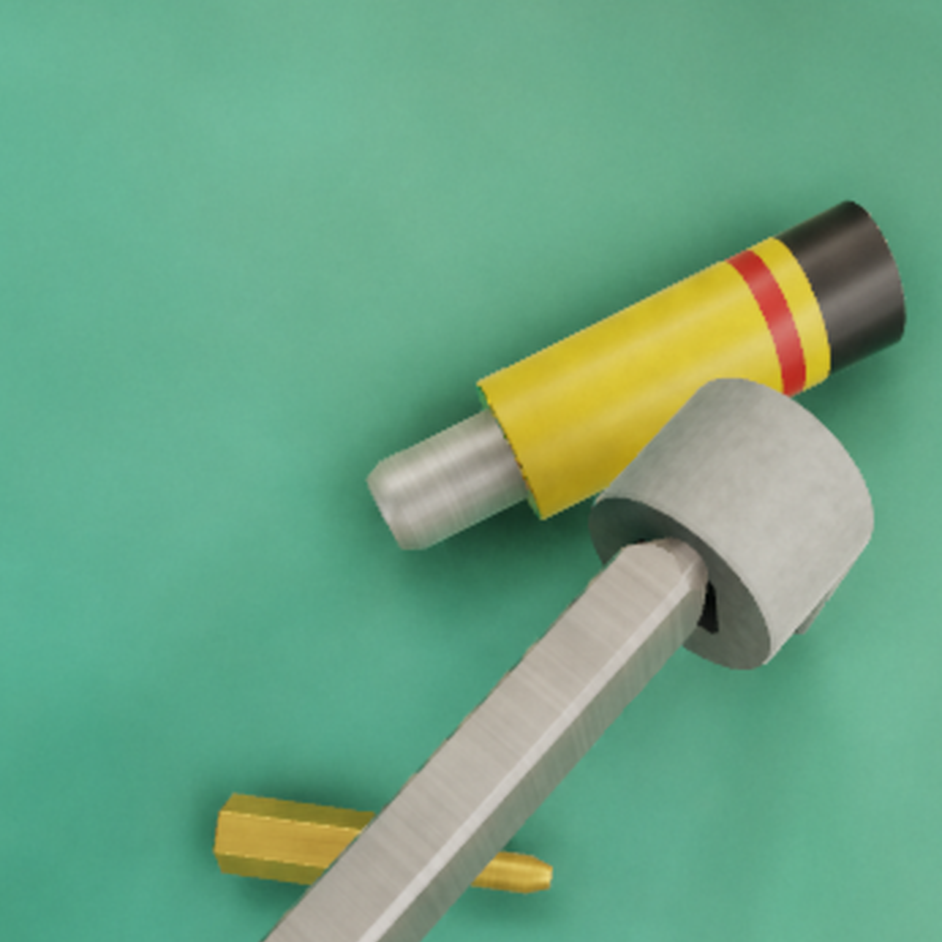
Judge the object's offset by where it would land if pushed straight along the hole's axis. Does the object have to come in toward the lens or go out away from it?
out
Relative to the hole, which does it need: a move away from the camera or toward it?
away
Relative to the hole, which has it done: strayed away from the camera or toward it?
toward
